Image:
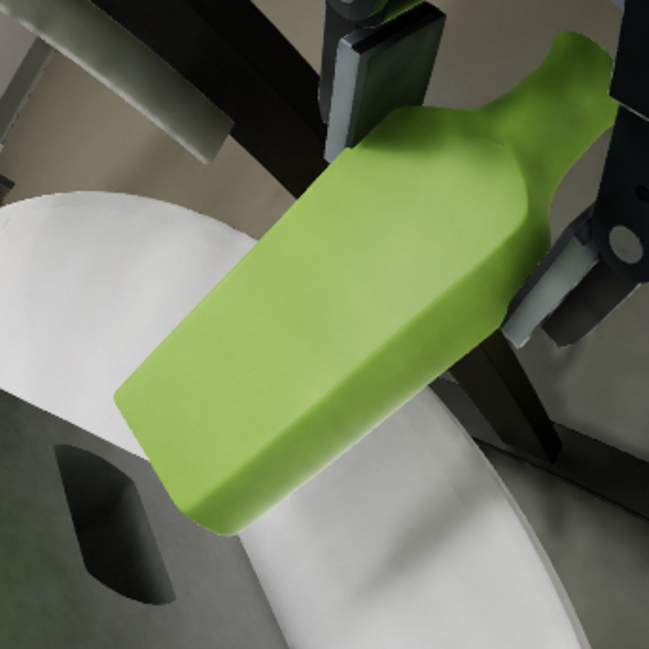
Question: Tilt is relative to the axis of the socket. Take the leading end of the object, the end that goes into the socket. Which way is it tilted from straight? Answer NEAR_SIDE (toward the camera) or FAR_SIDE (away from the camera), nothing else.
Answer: NEAR_SIDE
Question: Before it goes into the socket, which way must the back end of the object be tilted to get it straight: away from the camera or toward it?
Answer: The back end must be tilted 3.6° toward the camera.
